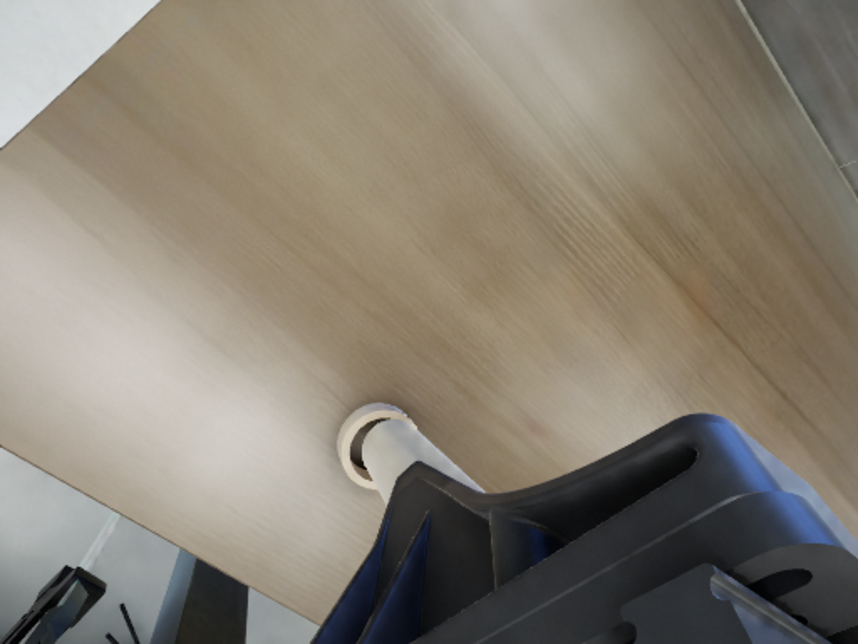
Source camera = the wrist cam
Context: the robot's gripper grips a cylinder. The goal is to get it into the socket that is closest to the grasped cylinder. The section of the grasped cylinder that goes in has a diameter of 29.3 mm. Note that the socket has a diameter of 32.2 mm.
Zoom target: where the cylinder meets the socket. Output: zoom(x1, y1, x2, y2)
zoom(310, 370, 480, 540)
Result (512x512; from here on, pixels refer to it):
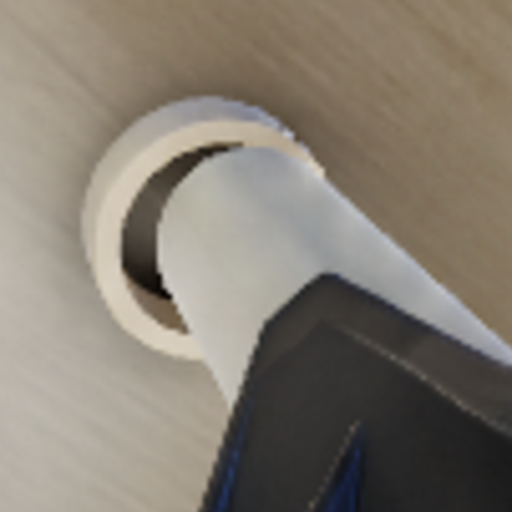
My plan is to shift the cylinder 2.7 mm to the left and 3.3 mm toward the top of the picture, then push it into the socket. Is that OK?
Not yet. That move goes the wrong way. Swing the cylinder's tail end 2 degrees toward the bottom of the picture, pivoting on its leading end. Move the cylinder 2.7 mm to the left and 3.3 mm toward the bottom of the picture. Then slide it straight in.
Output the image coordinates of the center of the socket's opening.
(218, 240)
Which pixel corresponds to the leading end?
(247, 236)
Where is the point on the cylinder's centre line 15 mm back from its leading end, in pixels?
(270, 267)
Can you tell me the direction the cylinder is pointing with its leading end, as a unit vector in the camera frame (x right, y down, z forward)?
[-0.31, -0.04, 0.95]
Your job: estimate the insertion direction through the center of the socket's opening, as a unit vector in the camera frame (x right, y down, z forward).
[-0.32, -0.09, 0.94]
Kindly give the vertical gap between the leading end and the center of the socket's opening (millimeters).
8.4
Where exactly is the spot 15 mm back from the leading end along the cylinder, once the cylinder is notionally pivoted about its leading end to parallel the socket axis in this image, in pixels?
(272, 271)
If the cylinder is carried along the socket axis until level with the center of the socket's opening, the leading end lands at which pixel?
(234, 219)
